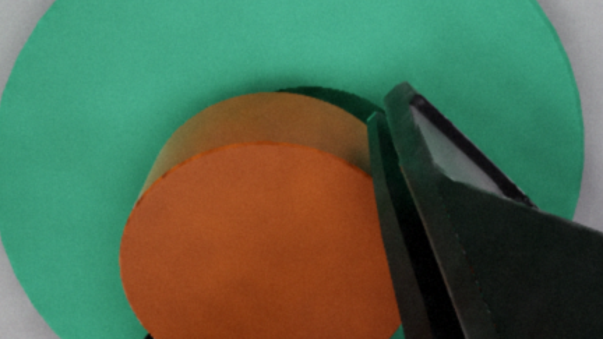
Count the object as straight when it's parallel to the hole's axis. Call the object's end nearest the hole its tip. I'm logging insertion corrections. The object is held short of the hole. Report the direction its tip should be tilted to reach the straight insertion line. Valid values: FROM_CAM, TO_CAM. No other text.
FROM_CAM
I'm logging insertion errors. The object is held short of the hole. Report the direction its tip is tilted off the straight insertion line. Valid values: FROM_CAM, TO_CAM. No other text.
TO_CAM
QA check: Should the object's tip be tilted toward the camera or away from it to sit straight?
The tip should be tilted 2° away from the camera.
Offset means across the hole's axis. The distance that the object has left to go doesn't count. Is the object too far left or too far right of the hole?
left
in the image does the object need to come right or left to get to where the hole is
right
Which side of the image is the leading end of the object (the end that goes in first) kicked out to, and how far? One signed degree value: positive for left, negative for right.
-7°
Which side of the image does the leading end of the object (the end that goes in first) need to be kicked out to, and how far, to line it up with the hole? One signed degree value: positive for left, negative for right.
7°
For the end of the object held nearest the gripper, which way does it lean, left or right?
left
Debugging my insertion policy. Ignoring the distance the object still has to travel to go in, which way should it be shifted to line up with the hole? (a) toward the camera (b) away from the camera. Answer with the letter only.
b
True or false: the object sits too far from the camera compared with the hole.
False
